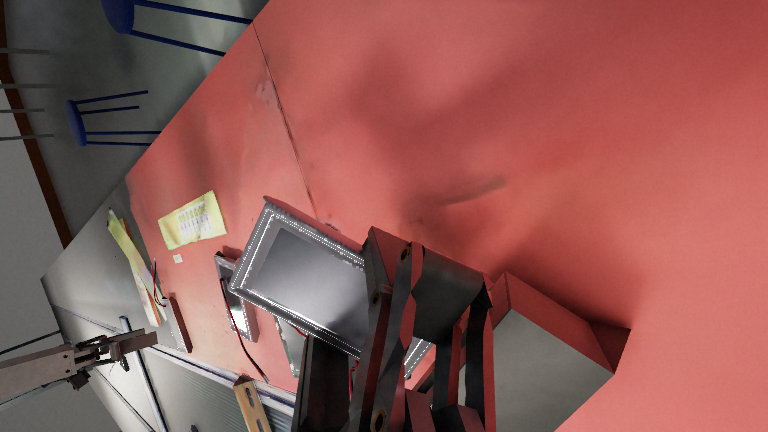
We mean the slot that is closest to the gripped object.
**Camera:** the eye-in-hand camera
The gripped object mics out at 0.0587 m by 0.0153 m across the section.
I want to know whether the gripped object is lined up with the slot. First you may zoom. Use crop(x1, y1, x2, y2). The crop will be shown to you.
crop(200, 92, 540, 432)
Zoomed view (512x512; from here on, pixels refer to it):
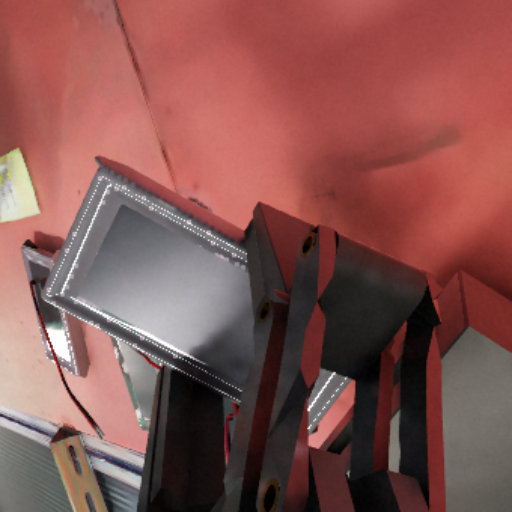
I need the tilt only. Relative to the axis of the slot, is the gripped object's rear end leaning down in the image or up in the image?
Down
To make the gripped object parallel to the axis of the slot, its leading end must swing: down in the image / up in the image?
Down
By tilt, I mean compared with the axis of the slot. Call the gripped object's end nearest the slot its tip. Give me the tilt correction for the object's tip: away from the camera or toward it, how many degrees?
Toward the camera, 8°
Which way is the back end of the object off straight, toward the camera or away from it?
Toward the camera, by 8°.
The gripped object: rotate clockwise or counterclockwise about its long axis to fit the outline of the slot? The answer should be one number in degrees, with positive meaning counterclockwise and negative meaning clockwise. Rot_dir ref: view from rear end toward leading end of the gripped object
-1
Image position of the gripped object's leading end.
x=355, y=379
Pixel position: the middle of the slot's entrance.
x=360, y=417
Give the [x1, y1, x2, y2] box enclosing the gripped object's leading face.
[316, 320, 398, 435]
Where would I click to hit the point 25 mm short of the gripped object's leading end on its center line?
x=296, y=347
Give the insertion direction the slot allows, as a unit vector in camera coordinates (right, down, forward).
[0.84, 0.54, -0.09]
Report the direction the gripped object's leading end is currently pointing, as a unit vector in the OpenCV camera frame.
[0.87, 0.49, 0.06]
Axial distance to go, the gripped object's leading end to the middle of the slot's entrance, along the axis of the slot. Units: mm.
8.0 mm
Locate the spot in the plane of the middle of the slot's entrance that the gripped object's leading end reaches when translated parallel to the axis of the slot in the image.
x=374, y=392
